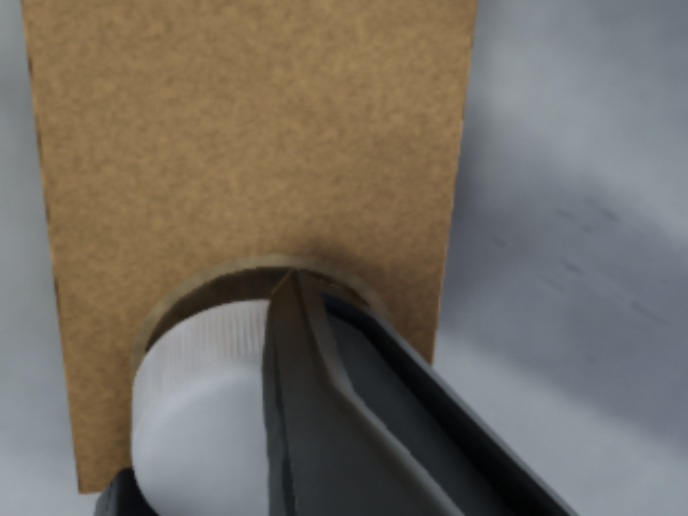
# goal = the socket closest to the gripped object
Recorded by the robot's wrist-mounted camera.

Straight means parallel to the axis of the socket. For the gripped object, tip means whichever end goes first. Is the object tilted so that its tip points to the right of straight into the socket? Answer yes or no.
yes
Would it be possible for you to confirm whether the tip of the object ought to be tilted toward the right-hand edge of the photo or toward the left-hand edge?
It ought to be tilted toward the left-hand edge.
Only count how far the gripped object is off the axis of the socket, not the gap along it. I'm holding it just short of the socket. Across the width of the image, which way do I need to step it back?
To the right.
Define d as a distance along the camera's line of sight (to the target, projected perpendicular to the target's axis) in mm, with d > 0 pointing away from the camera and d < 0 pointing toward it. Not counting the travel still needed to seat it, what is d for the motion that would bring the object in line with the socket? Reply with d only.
1.8
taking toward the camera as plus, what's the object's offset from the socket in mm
+1.8 mm
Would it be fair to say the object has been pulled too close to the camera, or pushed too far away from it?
pulled
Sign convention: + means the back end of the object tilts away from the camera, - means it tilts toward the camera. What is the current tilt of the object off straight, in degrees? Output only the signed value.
-2
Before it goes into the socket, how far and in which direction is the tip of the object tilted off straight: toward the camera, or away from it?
2° away from the camera
